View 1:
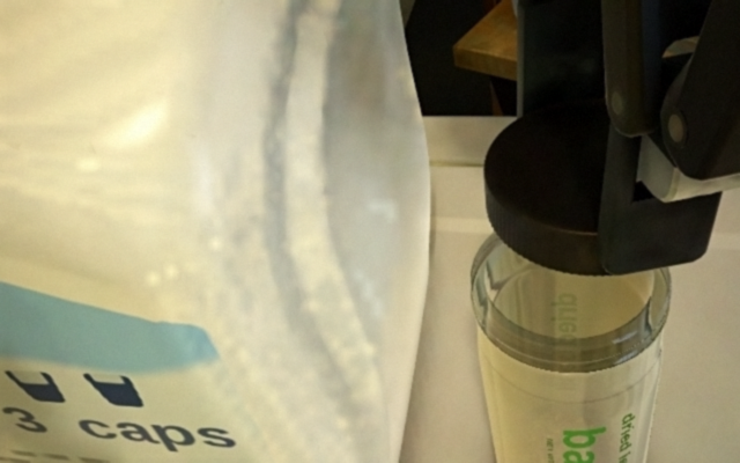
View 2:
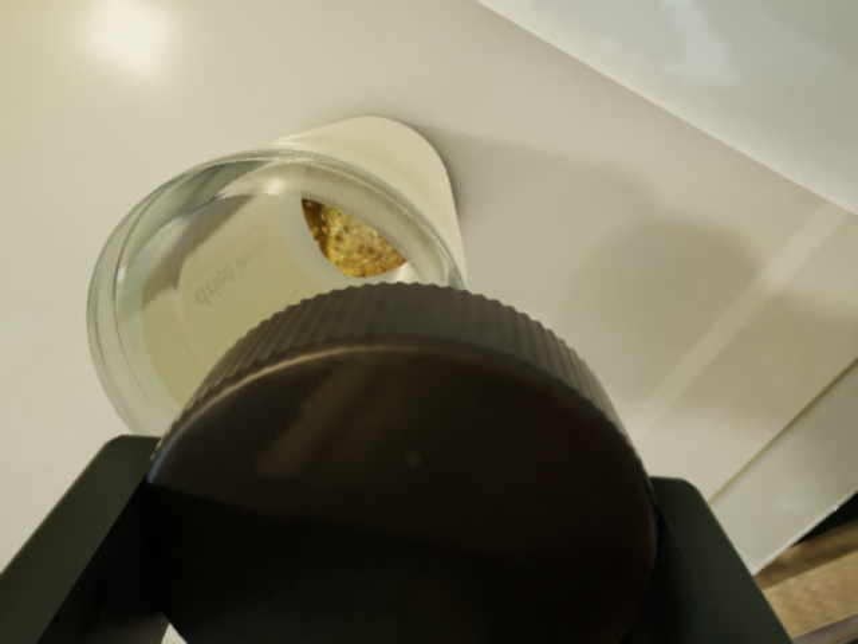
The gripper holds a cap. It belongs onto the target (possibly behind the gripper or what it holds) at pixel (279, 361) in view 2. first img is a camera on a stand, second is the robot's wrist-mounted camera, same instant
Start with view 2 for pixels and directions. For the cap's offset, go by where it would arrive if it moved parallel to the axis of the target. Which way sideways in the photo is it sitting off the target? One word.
right

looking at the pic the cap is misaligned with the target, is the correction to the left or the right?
to the left

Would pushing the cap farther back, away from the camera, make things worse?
Yes

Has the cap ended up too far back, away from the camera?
Yes

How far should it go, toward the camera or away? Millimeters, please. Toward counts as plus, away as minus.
+9.2 mm
